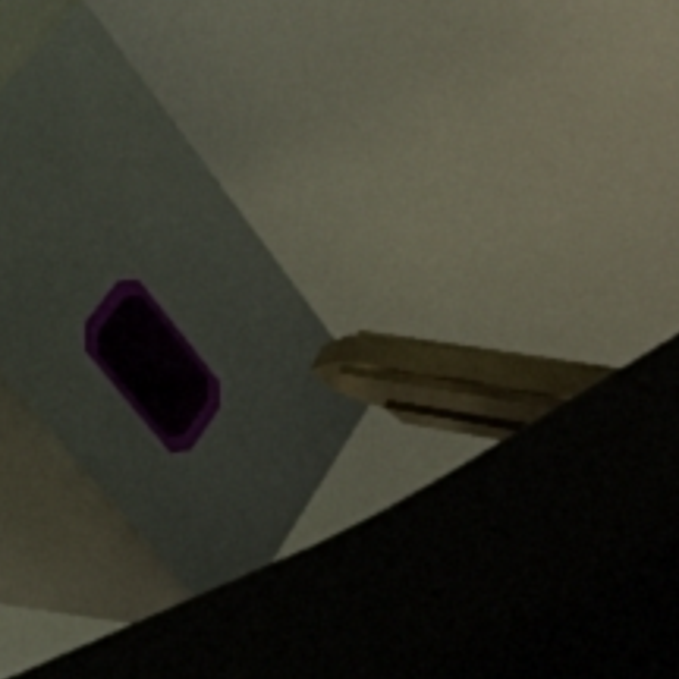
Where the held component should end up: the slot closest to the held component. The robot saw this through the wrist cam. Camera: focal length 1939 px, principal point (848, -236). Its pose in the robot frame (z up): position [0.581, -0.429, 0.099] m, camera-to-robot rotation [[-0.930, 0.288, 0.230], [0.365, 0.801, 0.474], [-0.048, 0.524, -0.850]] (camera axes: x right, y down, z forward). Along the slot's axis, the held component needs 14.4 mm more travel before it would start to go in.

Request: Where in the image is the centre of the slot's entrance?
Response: (154, 366)
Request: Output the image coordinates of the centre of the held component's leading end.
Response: (329, 368)
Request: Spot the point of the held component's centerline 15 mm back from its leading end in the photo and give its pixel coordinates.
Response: (527, 401)
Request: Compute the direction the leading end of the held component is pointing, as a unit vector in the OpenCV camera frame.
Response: [-0.85, 0.05, 0.52]
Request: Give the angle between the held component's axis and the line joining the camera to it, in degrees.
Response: 45°
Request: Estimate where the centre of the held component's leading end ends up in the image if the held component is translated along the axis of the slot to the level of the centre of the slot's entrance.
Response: (157, 359)
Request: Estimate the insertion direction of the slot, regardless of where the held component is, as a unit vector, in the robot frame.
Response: [0.95, 0.00, -0.31]
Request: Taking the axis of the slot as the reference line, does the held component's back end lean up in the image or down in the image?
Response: down
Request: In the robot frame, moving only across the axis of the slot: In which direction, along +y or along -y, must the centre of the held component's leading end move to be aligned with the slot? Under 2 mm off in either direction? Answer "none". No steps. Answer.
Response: none
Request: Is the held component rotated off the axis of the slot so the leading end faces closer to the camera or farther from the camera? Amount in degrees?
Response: farther, 1°
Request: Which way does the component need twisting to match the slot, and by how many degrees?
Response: Clockwise, 13°
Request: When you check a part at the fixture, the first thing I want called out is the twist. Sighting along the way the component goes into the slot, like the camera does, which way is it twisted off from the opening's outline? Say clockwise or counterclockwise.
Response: counterclockwise
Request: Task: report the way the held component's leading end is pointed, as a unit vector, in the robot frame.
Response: [0.93, -0.03, -0.38]
